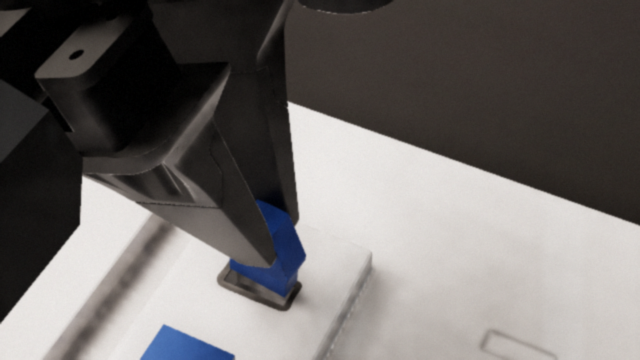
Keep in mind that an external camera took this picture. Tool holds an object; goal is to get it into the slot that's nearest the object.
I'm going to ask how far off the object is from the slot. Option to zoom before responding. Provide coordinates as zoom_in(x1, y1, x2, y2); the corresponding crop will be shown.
zoom_in(160, 200, 320, 360)
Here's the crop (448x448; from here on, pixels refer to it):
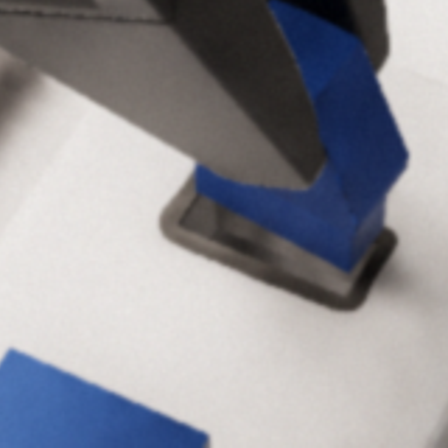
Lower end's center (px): [289, 208]
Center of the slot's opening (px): [277, 233]
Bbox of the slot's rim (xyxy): [175, 171, 380, 298]
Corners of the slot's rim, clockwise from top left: [211, 171], [380, 241], [346, 298], [175, 226]
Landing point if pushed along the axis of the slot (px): [290, 221]
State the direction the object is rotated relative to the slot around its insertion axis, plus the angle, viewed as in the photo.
clockwise, 5°
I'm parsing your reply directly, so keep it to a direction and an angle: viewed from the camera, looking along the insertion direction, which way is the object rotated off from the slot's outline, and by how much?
clockwise 5°
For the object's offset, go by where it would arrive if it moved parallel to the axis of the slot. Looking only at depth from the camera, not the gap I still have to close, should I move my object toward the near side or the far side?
Toward the near side.
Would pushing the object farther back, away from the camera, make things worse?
Yes
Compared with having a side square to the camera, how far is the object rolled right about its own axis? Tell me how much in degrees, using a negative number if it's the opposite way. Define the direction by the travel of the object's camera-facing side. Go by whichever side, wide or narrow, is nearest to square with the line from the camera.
-32
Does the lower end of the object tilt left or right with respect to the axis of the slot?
Left
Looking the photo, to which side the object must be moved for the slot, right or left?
Left
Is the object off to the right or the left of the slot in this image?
The right
